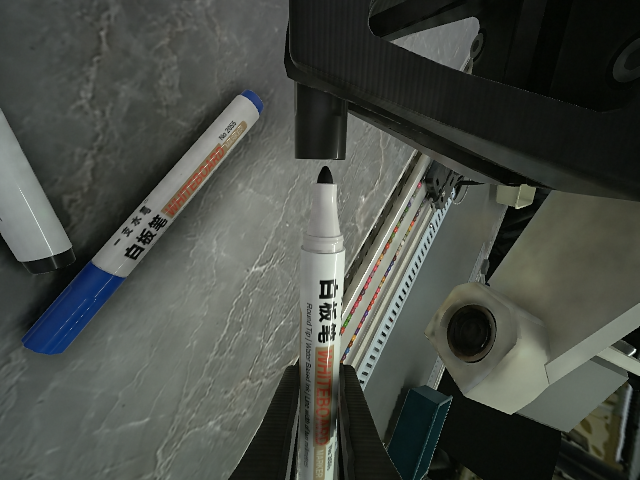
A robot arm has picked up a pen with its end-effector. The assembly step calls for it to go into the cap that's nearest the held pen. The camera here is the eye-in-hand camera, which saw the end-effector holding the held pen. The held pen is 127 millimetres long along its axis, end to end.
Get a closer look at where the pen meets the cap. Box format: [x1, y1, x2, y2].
[270, 150, 390, 270]
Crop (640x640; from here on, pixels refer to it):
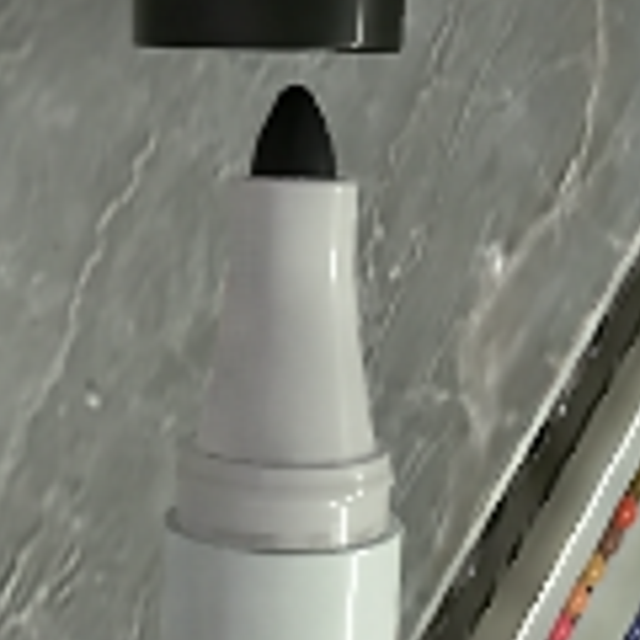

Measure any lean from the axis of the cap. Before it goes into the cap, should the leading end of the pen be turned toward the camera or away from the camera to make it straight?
toward

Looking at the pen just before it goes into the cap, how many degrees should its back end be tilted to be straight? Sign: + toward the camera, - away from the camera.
-4°

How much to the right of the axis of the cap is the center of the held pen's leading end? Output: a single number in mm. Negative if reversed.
+1.6

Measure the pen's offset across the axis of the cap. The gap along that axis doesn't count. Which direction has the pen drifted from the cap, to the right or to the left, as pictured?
It has drifted to the right.
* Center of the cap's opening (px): (266, 50)
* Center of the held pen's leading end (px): (296, 83)
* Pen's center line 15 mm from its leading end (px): (287, 366)
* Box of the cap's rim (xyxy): [149, 47, 384, 53]
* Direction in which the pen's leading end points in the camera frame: [0.03, -0.97, -0.25]
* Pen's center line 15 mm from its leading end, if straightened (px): (288, 362)
